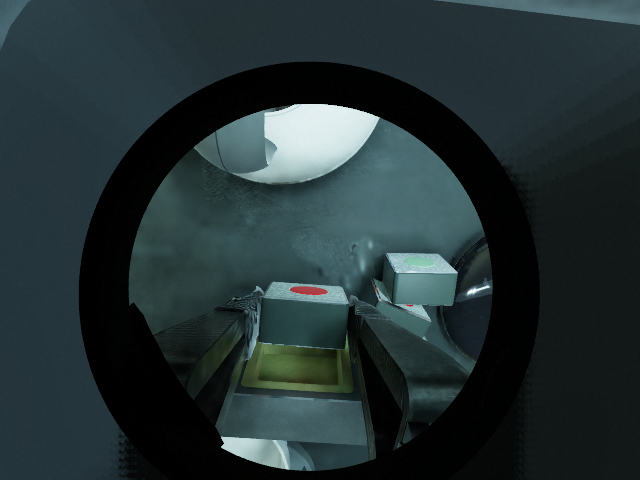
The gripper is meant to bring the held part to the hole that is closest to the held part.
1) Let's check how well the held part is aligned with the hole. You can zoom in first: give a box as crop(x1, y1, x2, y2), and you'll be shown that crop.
crop(210, 240, 390, 420)
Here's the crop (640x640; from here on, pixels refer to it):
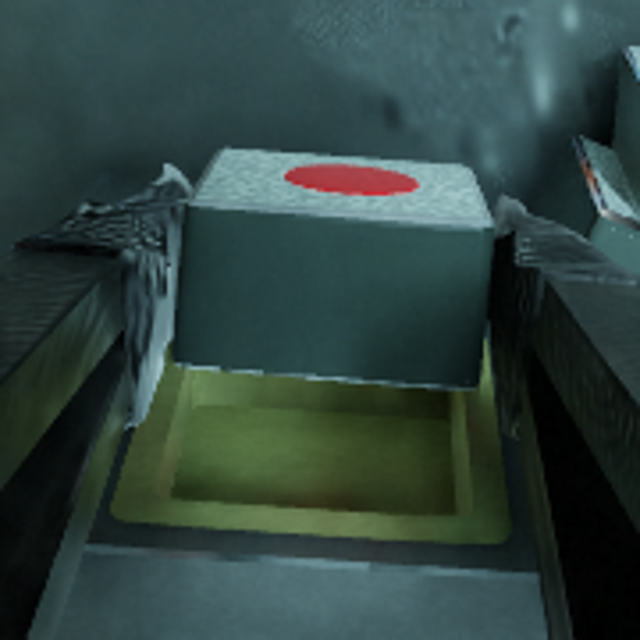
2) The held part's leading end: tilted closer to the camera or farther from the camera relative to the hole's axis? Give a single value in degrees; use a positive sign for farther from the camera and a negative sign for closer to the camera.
-15
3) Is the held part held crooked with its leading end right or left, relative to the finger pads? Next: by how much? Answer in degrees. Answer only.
0°
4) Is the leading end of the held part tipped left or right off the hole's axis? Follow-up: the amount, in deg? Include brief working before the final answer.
Leading end at [330, 339]
20 mm back along its center line: [344, 191]
If it were straight, that would be at [341, 203]
The difference has a component of 1.7 px right
At about 7.56 px/mm, that's 1.7 / 7.56 = 0.2 mm
Its tail end leans asin(0.2 / 20) = 1° that way, so its leading end points left
=> 1° left
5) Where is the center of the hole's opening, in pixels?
[322, 413]
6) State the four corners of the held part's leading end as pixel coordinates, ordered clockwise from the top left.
[204, 291], [458, 312], [486, 399], [166, 372]
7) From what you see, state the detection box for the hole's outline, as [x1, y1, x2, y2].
[149, 327, 479, 520]
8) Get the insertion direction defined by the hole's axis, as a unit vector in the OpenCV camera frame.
[-0.09, 0.96, 0.27]
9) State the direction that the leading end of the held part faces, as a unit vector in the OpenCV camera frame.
[-0.09, 1.00, 0.01]
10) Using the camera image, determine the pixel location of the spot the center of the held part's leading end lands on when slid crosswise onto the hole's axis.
[329, 332]
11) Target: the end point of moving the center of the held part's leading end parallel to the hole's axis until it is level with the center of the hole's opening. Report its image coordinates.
[323, 420]
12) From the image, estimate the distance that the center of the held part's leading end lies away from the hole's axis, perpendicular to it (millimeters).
1.7
